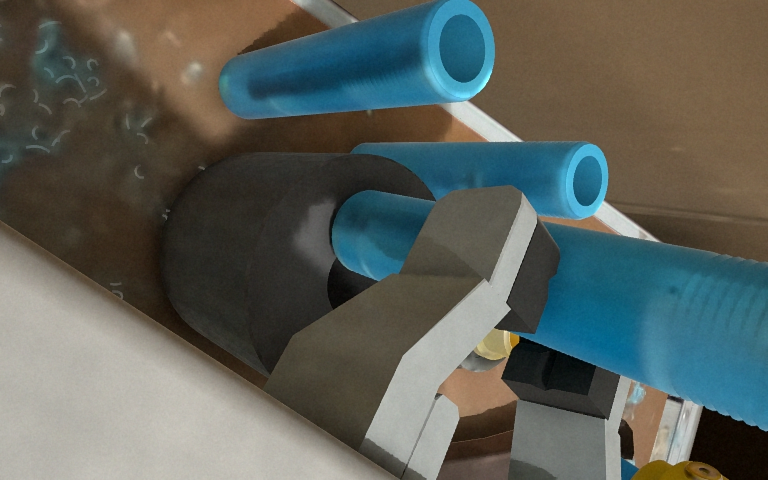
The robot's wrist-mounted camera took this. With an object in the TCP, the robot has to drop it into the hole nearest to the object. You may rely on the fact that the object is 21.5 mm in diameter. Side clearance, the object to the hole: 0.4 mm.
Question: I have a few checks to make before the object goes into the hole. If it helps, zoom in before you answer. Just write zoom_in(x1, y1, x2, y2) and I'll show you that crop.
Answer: zoom_in(270, 40, 670, 440)
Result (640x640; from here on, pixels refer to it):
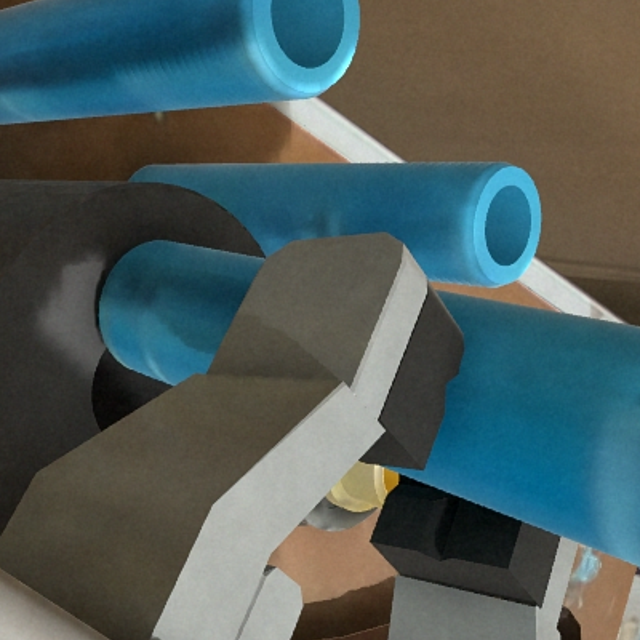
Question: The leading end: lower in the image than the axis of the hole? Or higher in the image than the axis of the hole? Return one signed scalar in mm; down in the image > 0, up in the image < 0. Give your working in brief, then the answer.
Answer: Leading end at (154, 306), hole at (148, 386)
Gap along the axis ≈ 2.8 mm
Pushed straight in, it lands at (144, 304)
Its miss has a component of 78.6 px up in the image
Scale that way ≈ 6.06 px/mm
Offset = 78.6 / 6.06 = 13.0 mm
Answer: -13.0
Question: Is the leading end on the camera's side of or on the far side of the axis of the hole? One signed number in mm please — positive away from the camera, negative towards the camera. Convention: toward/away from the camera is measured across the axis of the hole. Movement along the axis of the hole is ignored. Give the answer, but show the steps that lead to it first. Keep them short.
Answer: Leading end at (154, 306), hole at (148, 386)
Gap along the axis ≈ 2.8 mm
Pushed straight in, it lands at (144, 304)
Its miss has a component of 23.4 px towards the camera
Scale that way ≈ 4.8 px/mm
Offset = 23.4 / 4.8 = 4.9 mm
Answer: -4.9
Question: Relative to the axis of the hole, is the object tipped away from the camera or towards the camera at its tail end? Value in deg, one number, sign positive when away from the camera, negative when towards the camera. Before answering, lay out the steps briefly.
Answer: If it were straight, the object would be seen about 37° from end-on
It's seen about 36° from end-on
Its tail end leans 37 - 36 = 1° towards the camera, so its leading end points away from the camera
Answer: -1
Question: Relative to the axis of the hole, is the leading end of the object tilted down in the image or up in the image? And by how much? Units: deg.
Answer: up, 3 degrees
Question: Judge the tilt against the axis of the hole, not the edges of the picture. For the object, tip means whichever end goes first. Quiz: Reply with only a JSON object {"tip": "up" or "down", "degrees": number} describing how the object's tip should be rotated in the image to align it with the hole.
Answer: {"tip": "down", "degrees": 3}
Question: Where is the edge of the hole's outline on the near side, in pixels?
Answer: (93, 375)
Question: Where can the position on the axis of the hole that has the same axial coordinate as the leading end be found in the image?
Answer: (158, 389)
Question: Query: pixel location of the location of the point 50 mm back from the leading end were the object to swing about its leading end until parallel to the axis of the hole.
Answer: (403, 353)
